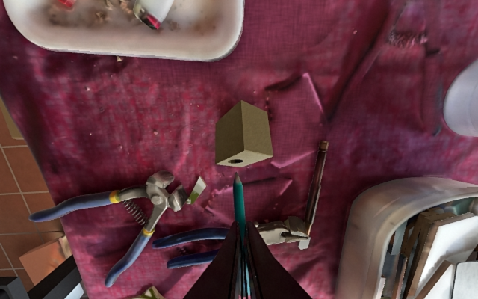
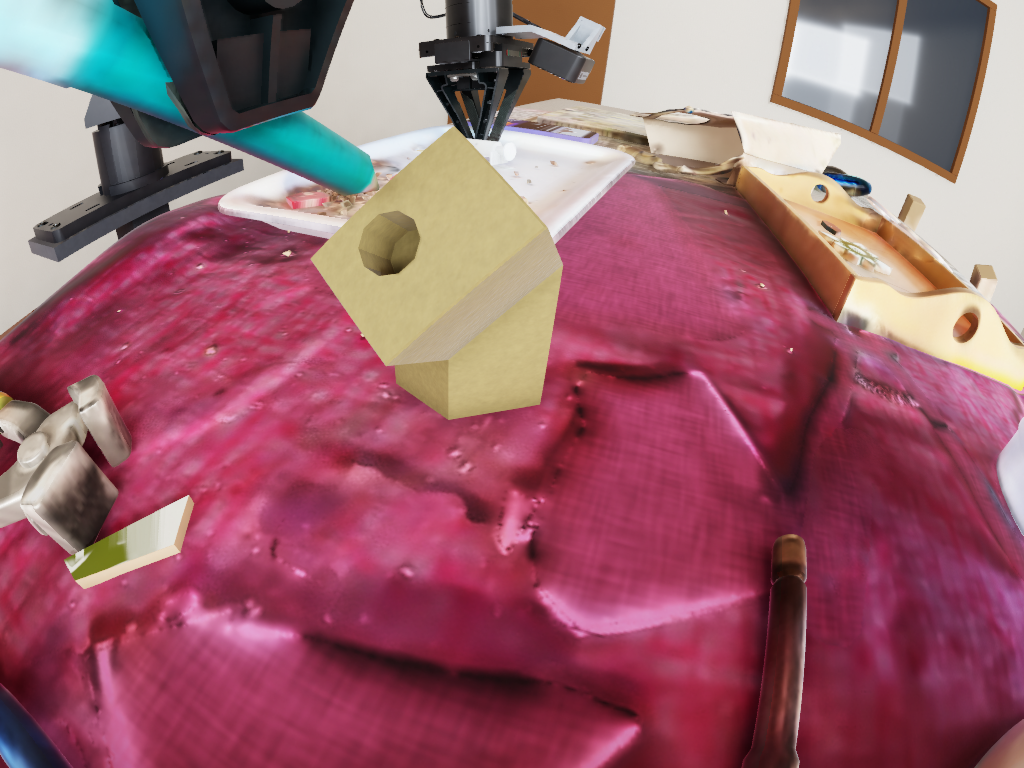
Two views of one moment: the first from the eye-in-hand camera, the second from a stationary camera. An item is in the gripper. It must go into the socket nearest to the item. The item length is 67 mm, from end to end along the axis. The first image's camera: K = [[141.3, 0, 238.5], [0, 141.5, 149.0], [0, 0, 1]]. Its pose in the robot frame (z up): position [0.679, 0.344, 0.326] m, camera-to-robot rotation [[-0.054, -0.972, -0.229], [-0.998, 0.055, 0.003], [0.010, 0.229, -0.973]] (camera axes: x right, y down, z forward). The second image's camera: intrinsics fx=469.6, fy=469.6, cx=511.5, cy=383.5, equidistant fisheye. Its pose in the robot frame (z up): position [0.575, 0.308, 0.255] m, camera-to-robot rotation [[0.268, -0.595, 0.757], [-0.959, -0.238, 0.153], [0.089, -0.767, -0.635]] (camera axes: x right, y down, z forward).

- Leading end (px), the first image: [236, 172]
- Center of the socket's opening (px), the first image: [235, 161]
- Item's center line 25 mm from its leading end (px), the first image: [238, 210]
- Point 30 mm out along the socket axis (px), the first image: [237, 203]
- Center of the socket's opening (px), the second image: [388, 243]
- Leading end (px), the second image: [377, 188]
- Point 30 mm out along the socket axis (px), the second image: [289, 198]
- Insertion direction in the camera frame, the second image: [0.18, -0.08, 0.98]
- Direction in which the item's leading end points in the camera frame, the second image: [0.17, -0.14, 0.98]
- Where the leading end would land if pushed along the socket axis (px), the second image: [400, 203]
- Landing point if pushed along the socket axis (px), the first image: [235, 158]
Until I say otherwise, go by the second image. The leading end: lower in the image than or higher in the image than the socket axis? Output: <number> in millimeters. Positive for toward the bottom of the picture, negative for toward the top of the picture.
-7.2
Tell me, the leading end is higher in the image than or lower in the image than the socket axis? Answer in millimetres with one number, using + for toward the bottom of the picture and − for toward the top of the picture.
-7.2
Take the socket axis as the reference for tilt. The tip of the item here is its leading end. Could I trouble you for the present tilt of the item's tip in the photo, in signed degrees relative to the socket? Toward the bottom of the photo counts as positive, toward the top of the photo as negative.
-3°
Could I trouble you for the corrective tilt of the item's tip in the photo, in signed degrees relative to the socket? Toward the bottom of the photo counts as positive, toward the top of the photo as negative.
+3°
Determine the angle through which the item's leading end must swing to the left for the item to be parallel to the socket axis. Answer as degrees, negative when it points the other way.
-1
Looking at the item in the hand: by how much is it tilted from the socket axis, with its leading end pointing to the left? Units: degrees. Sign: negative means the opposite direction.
+1
